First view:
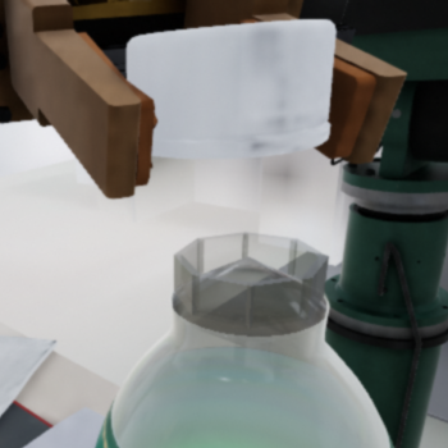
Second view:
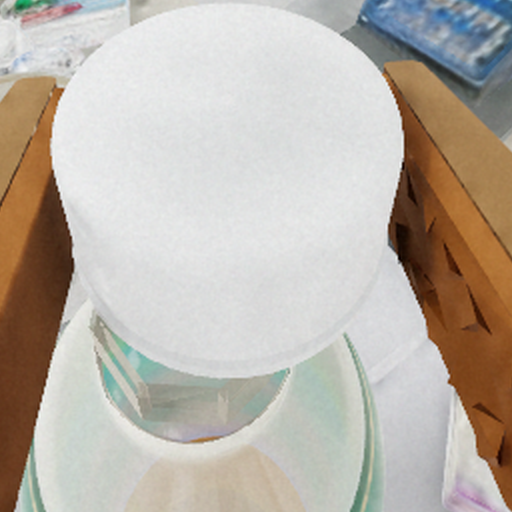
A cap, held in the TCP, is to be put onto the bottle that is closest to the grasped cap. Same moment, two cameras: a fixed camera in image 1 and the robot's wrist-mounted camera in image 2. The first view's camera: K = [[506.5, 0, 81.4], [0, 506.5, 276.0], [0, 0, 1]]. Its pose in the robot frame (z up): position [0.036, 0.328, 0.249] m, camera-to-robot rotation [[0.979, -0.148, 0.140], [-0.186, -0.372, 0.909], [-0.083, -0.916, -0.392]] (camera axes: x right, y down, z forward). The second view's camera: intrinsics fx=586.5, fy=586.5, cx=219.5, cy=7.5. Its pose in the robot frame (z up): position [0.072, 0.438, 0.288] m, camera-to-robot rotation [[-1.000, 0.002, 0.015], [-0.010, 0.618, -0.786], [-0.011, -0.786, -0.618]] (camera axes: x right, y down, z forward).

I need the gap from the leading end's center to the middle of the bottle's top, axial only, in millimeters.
19.6
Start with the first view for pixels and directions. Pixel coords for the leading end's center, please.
[222, 141]
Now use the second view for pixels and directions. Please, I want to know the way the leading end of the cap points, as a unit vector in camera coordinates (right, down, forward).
[0.02, 0.79, 0.62]
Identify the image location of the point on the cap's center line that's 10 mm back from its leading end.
[227, 148]
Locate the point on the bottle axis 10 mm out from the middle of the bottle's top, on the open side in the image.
[187, 247]
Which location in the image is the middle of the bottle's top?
[191, 291]
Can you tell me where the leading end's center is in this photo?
[228, 212]
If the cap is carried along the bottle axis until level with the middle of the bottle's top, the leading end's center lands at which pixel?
[228, 304]
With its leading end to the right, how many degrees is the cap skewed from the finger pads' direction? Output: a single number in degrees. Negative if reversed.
0
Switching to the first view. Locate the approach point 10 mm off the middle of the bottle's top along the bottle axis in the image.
[251, 198]
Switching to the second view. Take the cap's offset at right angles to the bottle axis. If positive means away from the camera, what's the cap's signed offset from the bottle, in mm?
-1.9 mm
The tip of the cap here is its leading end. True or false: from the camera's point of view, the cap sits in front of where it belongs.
True
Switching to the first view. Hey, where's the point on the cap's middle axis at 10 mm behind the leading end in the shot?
[224, 73]
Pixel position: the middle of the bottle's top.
[248, 255]
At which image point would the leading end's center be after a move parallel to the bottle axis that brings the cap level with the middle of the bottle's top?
[219, 256]
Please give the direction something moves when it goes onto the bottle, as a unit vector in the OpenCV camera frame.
[0.08, 0.92, 0.39]
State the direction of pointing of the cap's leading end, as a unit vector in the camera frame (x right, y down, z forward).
[0.07, 0.92, 0.39]
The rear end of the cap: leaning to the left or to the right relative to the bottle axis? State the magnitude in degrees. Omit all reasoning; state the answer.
1° right
